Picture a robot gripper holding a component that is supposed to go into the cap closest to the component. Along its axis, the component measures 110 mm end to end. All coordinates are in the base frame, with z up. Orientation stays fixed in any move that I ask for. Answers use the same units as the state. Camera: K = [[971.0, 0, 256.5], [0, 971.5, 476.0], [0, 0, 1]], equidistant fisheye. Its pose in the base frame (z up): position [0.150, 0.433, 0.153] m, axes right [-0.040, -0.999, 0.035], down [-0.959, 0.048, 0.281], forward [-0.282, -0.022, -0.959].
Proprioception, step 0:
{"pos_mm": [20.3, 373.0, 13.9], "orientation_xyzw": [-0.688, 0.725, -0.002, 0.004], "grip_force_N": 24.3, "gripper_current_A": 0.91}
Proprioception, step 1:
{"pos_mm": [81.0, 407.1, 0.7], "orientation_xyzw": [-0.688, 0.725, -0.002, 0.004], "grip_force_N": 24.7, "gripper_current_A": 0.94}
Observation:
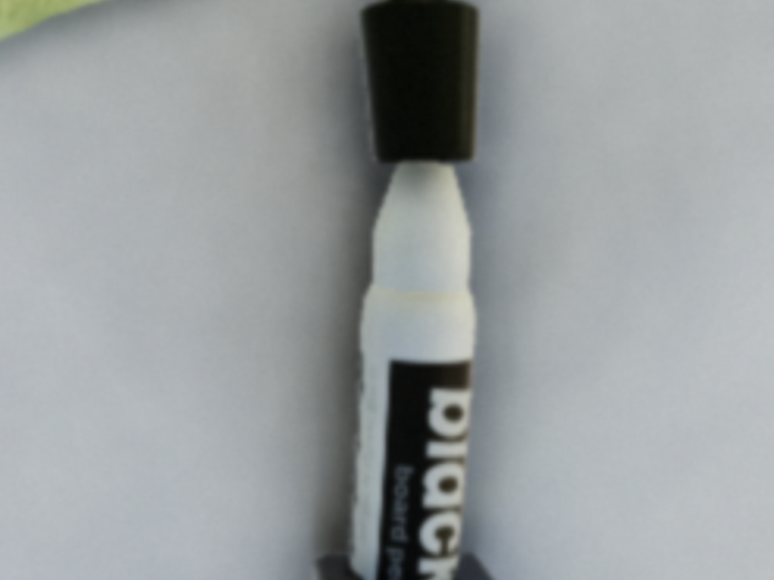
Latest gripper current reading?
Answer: 0.94 A
